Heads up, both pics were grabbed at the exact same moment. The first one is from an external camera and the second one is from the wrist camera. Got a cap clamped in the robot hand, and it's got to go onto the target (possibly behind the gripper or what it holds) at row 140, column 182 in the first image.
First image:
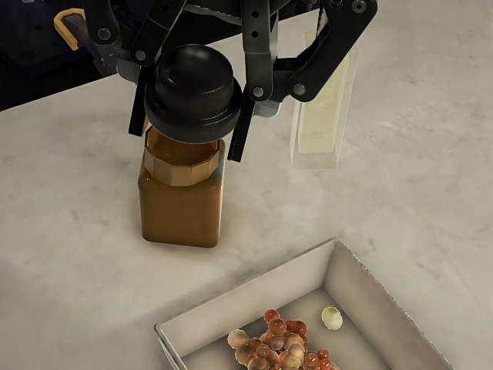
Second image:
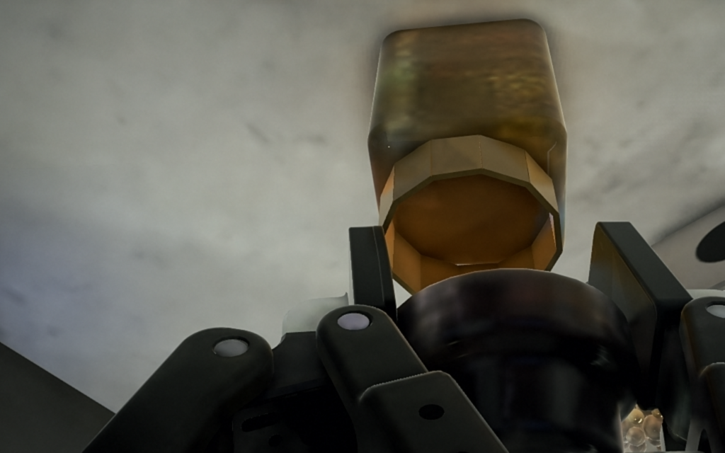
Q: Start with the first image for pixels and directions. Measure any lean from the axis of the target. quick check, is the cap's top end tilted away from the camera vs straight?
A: no
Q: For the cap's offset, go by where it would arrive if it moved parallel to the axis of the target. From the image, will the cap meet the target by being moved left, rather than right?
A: Yes
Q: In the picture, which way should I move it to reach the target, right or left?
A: left
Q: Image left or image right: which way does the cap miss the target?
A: Image right
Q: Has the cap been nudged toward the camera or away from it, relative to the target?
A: Toward it
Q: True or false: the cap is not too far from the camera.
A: True
